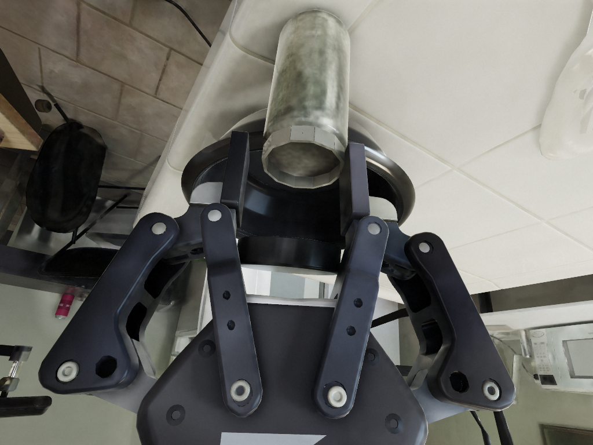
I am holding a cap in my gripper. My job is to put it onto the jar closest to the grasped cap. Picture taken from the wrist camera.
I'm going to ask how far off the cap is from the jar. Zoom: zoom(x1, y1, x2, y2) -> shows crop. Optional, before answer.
zoom(190, 100, 420, 330)
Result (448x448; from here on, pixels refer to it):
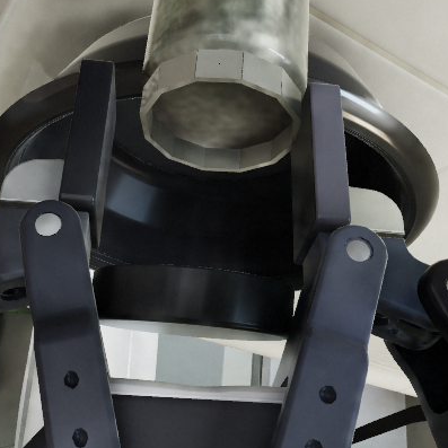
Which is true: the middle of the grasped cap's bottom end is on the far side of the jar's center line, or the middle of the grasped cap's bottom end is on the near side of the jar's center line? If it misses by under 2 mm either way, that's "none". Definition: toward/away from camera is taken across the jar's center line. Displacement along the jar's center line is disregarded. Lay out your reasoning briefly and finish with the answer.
Leading end at (194, 281), jar at (219, 129)
Gap along the axis ≈ 37.0 mm
Pushed straight on, it lands at (207, 143)
Its miss has a component of 14.6 px to the far side
Scale that way ≈ 2.36 px/mm
Offset = 14.6 / 2.36 = 6.2 mm
Final answer: far side
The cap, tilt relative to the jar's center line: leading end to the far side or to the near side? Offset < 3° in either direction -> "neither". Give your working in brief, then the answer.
If it were straight, the cap would be seen about 68° from end-on
It's seen about 82° from end-on
Its tail end leans 82 - 68 = 14° to the far side, so its leading end points to the near side
Final answer: near side
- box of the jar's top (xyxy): [140, 77, 301, 172]
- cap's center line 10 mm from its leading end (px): (190, 326)
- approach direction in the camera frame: [0.08, -0.90, 0.43]
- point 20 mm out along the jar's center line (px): (213, 202)
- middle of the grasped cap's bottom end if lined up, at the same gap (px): (207, 272)
